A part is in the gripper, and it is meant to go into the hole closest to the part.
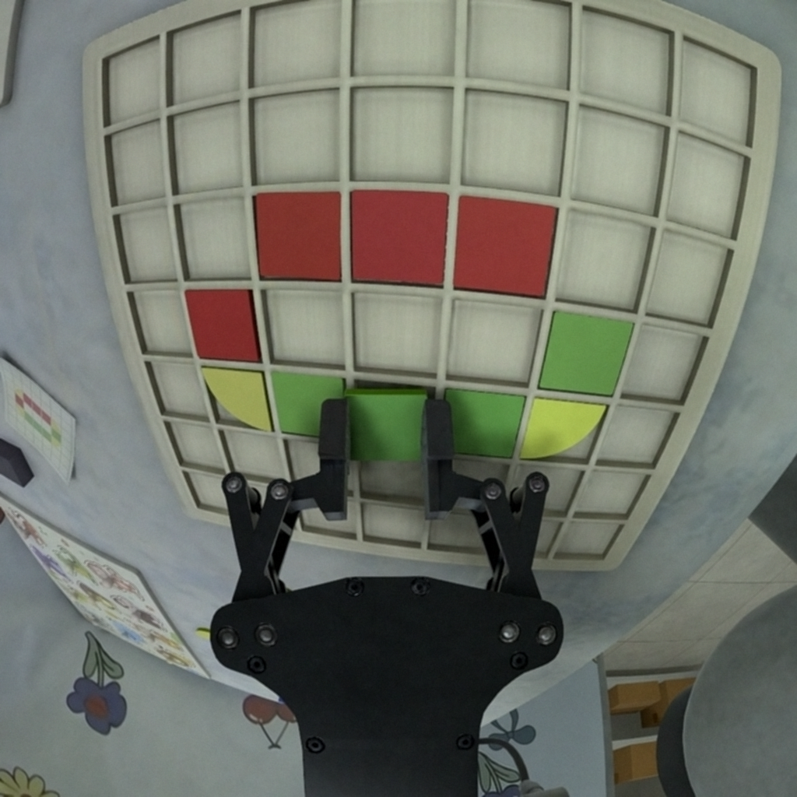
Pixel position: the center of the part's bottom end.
x=385, y=423
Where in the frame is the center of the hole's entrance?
x=393, y=416
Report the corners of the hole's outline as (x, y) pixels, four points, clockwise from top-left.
x=353, y=378, x=436, y=386, x=430, y=451, x=356, y=442
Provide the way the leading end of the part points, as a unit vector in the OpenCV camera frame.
[-0.04, -0.51, 0.86]
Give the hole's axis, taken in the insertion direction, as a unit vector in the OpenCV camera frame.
[0.14, -0.54, 0.83]
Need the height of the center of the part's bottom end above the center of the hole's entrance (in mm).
4.3
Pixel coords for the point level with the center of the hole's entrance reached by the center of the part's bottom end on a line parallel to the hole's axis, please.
x=387, y=415
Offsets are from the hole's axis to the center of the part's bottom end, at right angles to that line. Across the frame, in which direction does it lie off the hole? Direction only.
left
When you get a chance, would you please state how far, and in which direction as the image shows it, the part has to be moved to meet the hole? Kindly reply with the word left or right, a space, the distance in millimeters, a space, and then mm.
right 2.2 mm
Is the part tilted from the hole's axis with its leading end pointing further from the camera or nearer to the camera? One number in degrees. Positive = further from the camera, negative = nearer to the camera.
+5
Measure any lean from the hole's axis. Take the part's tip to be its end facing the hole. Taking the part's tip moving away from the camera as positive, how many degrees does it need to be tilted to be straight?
-5°
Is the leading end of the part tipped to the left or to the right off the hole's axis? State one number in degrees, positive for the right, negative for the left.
-9
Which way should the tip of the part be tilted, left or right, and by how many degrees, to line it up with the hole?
Right, 9 degrees
